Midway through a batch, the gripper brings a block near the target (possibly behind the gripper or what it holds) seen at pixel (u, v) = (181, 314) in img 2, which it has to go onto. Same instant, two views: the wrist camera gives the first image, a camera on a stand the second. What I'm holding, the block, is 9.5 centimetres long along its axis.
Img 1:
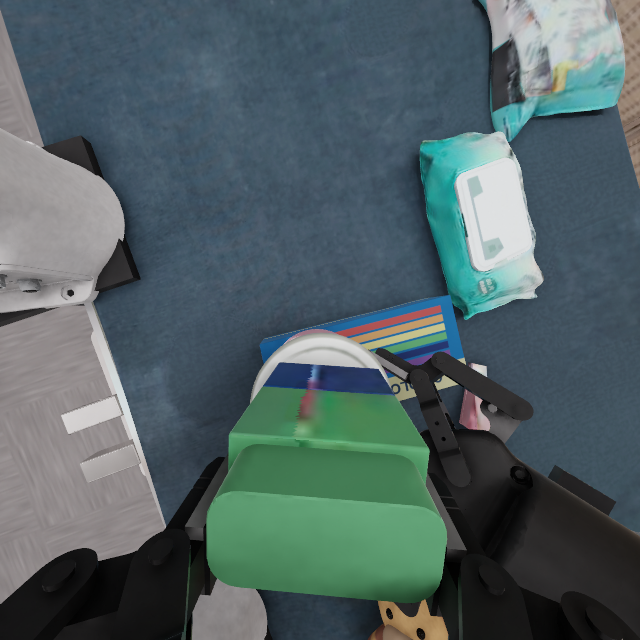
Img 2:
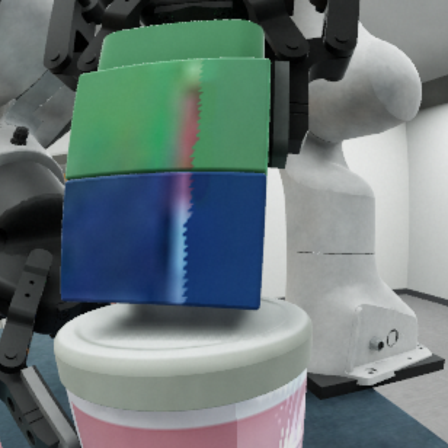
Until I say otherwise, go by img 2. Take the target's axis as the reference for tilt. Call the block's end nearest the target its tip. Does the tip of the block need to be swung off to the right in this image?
Yes.
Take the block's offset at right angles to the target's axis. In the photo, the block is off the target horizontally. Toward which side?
The left side
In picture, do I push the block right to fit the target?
Yes
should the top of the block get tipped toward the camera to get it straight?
yes
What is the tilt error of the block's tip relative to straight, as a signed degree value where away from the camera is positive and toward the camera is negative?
-5°
